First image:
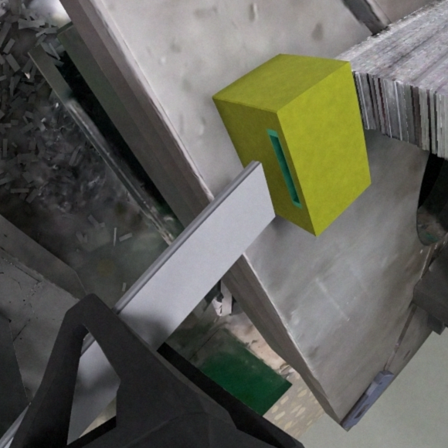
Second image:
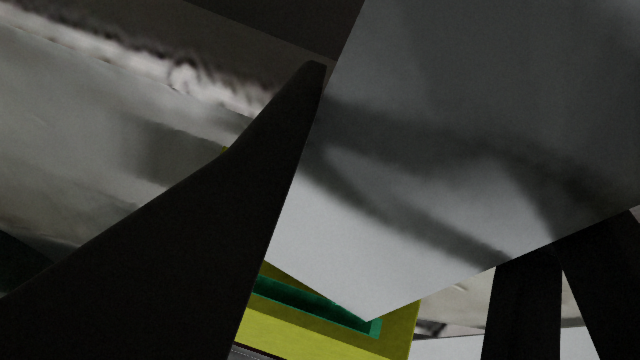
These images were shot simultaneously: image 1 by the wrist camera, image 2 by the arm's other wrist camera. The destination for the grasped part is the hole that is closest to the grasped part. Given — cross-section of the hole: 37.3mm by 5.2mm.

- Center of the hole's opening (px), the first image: (285, 171)
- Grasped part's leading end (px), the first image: (265, 190)
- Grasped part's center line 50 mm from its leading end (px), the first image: (185, 276)
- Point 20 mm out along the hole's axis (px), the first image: (252, 199)
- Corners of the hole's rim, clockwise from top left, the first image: (269, 134), (277, 137), (300, 204), (292, 200)
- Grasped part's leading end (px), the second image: (312, 280)
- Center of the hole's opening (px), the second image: (310, 303)
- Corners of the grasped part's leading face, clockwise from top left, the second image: (259, 239), (373, 308), (366, 321), (251, 251)
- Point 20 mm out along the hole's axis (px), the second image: (329, 286)
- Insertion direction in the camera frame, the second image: [-0.26, 0.38, 0.89]
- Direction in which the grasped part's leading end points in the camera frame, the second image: [-0.19, 0.30, 0.93]
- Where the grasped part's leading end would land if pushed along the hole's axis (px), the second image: (302, 290)
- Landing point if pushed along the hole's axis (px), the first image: (283, 174)

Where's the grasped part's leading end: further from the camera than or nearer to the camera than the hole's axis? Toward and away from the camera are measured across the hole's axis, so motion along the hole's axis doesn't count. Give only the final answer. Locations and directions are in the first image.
Further

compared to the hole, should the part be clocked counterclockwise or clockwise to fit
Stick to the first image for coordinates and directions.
counterclockwise

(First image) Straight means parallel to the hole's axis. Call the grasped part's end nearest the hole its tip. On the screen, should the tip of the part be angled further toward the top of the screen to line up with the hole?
No

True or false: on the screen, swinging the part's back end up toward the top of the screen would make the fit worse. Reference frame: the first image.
False

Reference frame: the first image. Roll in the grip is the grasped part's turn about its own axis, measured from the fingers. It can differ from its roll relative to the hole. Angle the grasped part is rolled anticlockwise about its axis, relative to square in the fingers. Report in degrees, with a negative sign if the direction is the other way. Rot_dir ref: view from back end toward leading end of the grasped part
-14

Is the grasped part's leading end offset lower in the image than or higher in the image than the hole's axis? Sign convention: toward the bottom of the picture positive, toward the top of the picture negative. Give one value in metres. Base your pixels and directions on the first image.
0.0005

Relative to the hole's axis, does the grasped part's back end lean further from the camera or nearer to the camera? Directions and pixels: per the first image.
Nearer
